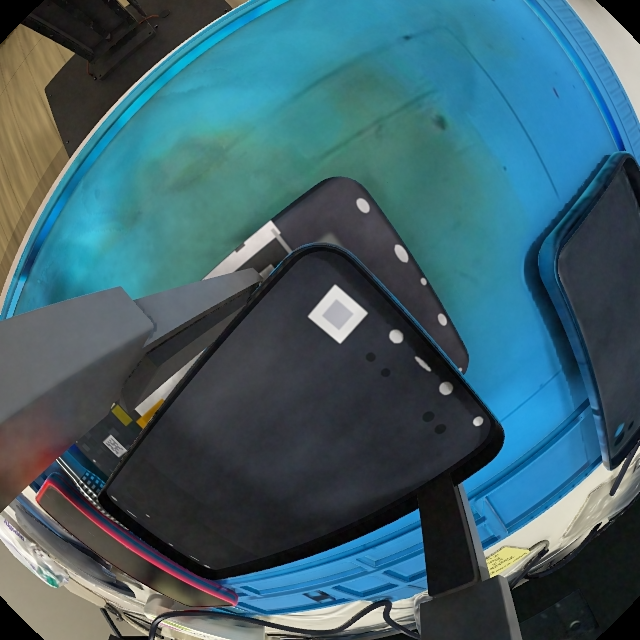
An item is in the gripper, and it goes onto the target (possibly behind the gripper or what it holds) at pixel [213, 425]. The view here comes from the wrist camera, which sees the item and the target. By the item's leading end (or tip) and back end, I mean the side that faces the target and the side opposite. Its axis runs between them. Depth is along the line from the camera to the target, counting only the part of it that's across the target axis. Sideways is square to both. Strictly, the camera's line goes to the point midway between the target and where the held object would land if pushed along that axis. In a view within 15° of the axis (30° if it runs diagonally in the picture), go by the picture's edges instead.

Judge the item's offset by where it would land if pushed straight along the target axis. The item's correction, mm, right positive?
-14.4 mm

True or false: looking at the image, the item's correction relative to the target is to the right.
False

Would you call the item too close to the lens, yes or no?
No

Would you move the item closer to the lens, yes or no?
Yes

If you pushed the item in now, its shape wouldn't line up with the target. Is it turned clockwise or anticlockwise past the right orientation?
It's turned anticlockwise past it.

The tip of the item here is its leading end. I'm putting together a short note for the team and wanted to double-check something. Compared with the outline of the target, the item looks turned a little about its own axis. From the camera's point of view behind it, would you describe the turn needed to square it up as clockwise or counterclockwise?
Clockwise

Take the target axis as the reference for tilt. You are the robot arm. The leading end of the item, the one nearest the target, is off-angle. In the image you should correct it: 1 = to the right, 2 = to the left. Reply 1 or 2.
2

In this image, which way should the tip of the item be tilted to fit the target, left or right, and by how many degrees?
Left, 6.7 degrees

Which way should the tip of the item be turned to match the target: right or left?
Left
